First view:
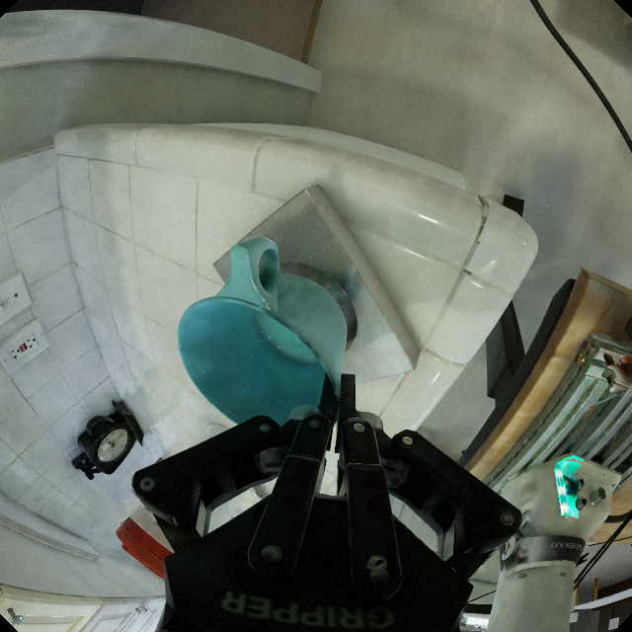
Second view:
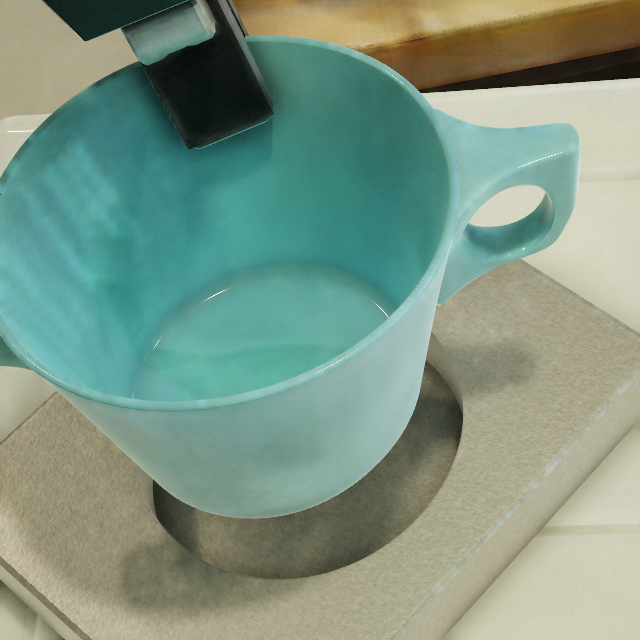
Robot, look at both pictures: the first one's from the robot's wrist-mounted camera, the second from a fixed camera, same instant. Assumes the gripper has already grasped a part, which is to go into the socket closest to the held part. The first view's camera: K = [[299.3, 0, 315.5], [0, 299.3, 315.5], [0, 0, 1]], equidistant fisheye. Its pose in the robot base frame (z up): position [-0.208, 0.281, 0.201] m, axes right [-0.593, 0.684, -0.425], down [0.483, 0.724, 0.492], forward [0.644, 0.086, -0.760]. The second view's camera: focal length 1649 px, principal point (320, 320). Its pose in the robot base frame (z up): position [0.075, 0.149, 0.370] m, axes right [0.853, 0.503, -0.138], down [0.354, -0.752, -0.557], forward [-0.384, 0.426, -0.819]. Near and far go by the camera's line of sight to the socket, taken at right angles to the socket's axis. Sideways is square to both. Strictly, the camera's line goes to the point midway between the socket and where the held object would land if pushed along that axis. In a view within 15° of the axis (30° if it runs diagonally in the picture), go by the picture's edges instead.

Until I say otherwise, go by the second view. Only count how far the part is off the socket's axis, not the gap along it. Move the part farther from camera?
No

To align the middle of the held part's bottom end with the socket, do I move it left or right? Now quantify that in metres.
right, 0.003 m

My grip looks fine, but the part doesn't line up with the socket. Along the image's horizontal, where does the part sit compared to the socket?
To the left of it.

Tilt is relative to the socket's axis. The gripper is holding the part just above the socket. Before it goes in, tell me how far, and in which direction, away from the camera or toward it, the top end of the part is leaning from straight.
4.0 degrees, away from the camera

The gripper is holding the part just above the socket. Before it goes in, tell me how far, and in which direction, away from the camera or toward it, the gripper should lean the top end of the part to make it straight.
4.0 degrees, toward the camera
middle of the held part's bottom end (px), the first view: (298, 319)
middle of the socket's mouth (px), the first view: (304, 314)
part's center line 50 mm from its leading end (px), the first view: (262, 366)
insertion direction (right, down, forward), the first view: [0.43, -0.49, 0.76]
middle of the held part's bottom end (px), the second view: (277, 393)
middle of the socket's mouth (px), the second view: (299, 424)
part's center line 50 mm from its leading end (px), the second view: (235, 252)
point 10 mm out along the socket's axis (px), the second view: (292, 402)
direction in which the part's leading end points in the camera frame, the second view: [0.15, 0.61, 0.78]
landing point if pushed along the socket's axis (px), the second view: (285, 420)
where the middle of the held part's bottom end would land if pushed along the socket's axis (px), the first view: (306, 311)
